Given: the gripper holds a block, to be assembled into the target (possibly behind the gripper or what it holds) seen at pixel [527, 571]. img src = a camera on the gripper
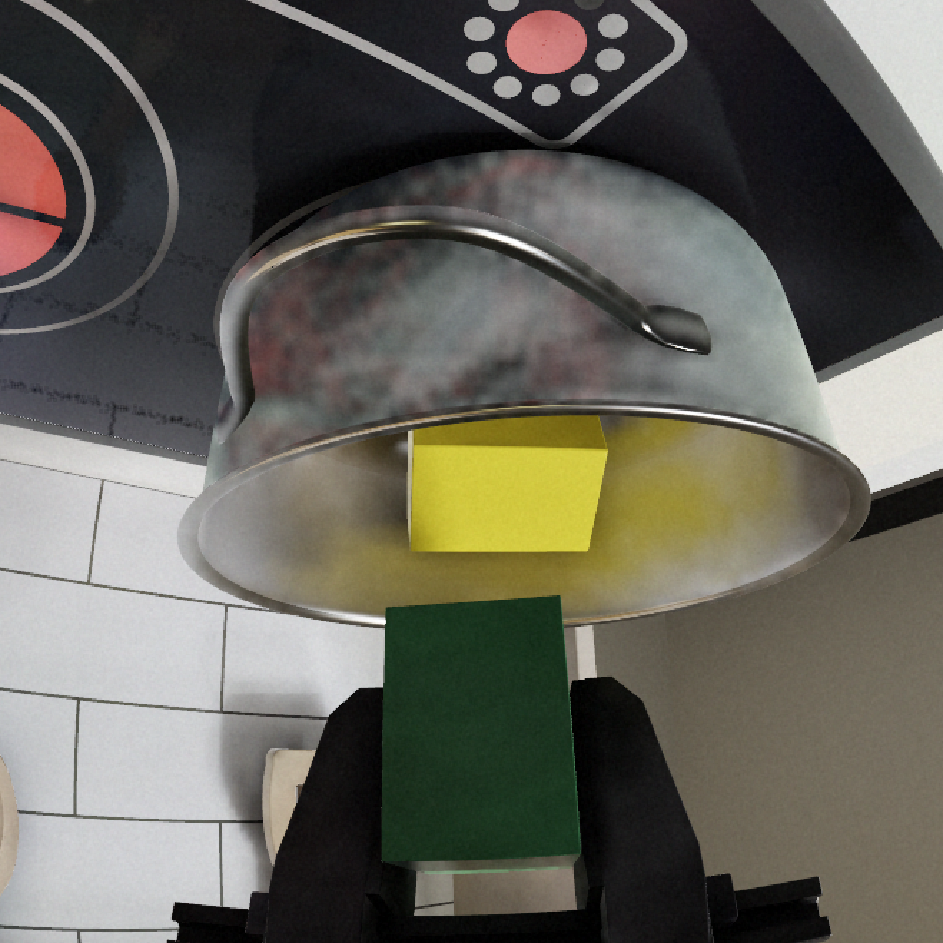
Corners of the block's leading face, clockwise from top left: [385, 606], [560, 594], [558, 676], [426, 685]
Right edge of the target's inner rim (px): [825, 553]
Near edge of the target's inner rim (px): [536, 419]
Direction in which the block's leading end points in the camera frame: [-0.03, -0.86, 0.50]
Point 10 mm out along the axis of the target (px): [530, 625]
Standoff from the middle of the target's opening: 13.7 mm
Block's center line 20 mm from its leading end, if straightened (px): [487, 763]
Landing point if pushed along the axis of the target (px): [480, 570]
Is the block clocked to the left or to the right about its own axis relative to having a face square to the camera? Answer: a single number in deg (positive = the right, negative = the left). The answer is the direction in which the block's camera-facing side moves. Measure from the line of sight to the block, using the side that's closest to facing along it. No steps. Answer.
-4.3
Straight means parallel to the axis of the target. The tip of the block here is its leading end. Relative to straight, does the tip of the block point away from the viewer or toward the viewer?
away
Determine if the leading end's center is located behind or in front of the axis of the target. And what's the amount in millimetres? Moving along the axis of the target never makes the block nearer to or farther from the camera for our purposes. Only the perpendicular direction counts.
In front, 2.1 mm
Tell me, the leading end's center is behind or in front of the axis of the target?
In front
